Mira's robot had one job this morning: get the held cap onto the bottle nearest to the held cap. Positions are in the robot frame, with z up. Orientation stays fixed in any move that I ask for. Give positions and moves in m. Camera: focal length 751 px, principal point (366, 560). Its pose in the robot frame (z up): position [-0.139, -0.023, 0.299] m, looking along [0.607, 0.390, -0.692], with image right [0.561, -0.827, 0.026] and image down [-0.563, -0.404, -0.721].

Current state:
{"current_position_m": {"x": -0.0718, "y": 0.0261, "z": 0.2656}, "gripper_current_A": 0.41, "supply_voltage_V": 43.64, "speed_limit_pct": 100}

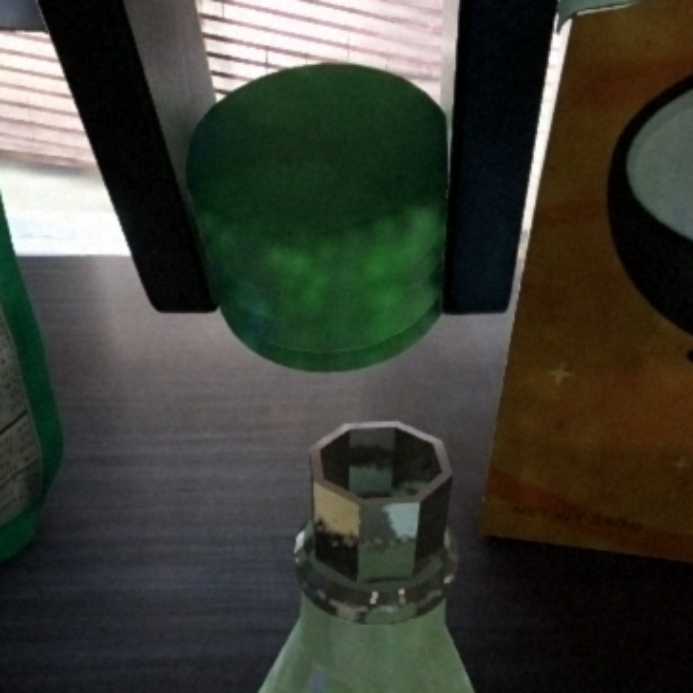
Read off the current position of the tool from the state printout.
{"x": -0.0718, "y": 0.0261, "z": 0.2656}
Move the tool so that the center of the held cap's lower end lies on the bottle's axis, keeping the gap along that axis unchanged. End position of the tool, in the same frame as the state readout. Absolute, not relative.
{"x": -0.0655, "y": 0.0231, "z": 0.2656}
